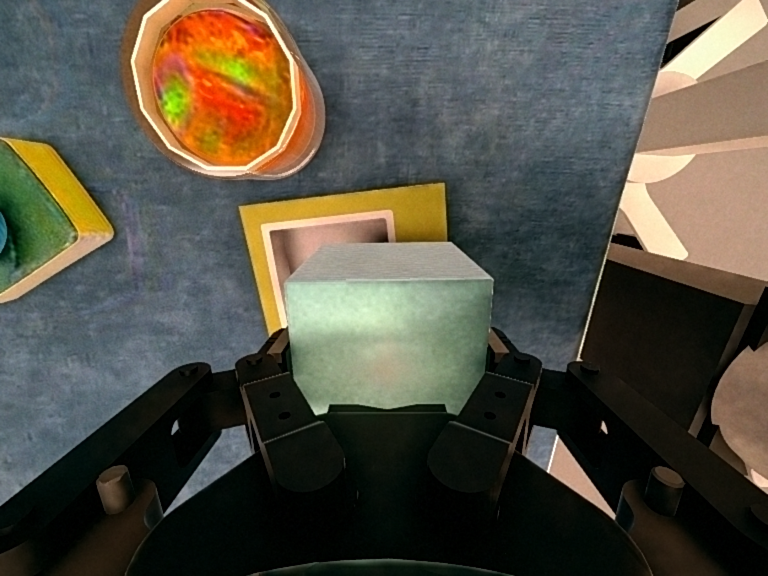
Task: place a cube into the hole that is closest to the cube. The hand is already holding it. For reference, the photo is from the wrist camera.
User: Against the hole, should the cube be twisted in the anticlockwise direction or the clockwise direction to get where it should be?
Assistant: anticlockwise

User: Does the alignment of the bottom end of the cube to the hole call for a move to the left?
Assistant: yes

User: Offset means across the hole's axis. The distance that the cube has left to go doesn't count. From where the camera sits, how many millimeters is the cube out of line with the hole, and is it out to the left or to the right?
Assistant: 33.0 mm, to the right

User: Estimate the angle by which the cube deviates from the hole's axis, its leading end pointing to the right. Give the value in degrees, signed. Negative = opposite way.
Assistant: 0.4

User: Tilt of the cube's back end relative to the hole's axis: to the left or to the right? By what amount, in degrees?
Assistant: left, 0.4 degrees
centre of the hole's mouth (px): (335, 282)
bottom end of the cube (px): (386, 305)
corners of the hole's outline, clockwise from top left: (267, 230), (386, 217), (398, 329), (290, 339)
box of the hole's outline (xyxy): [267, 217, 398, 339]
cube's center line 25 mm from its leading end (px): (386, 322)
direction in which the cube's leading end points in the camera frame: [0.01, -0.29, 0.96]
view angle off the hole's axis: 18.4 degrees
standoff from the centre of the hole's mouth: 25.6 mm
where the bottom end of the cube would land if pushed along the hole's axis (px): (386, 291)
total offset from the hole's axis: 33.1 mm
